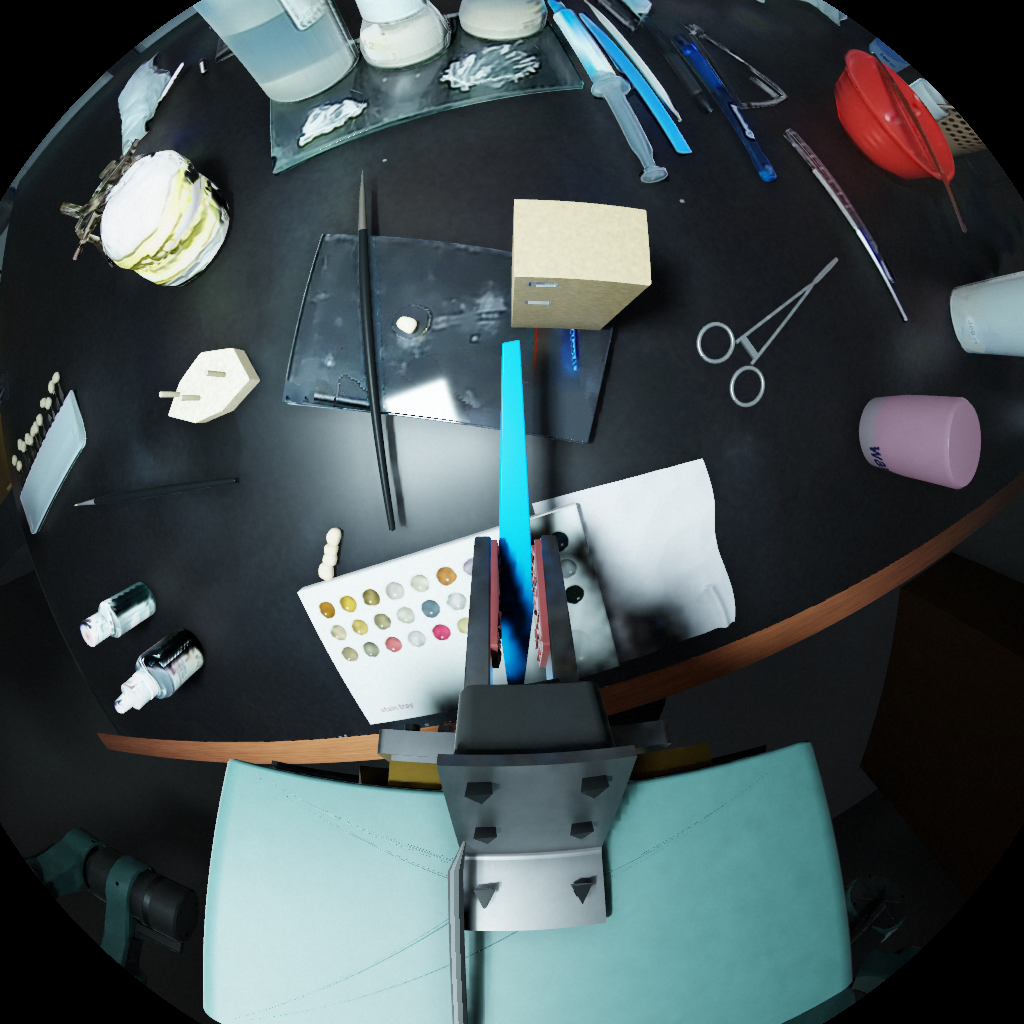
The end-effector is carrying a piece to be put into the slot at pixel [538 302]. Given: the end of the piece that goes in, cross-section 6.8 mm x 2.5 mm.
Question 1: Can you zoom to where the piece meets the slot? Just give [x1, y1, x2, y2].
[410, 270, 560, 420]
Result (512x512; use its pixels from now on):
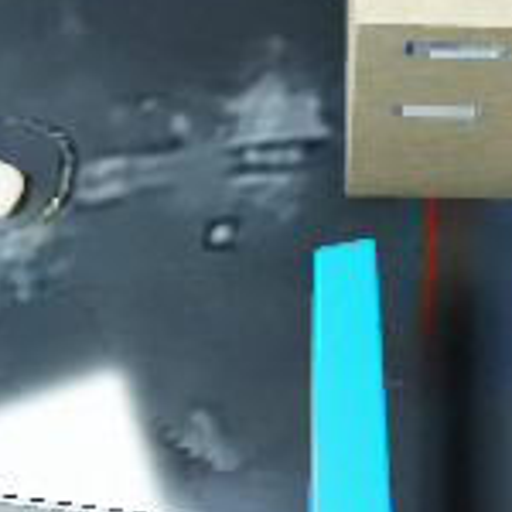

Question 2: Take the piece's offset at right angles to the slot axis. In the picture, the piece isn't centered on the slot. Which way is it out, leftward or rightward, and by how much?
Leftward, 9.1 mm

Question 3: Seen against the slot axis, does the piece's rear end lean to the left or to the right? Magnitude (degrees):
right, 1°
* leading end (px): (345, 241)
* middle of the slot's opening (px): (437, 111)
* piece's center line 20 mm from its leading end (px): (349, 438)
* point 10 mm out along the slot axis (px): (437, 206)
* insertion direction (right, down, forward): [0.00, -0.97, -0.23]
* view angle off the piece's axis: 79°
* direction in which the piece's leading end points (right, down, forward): [-0.02, -0.98, -0.22]
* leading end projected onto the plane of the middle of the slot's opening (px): (345, 115)
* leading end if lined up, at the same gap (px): (437, 238)
